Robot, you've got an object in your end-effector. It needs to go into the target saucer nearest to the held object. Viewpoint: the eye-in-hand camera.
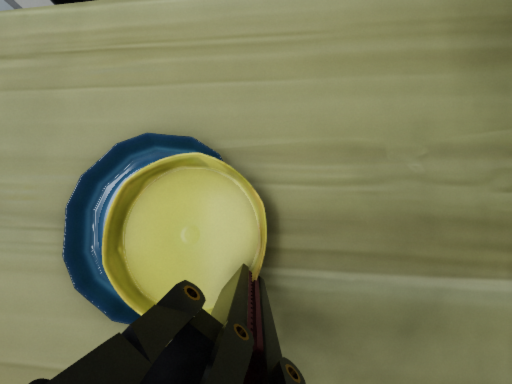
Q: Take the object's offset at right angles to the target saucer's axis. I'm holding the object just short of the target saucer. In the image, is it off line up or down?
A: down

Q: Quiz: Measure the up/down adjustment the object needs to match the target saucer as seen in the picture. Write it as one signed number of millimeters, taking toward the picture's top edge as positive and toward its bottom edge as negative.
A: +6.2 mm

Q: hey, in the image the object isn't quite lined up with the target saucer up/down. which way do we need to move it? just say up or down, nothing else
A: up

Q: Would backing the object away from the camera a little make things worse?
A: No
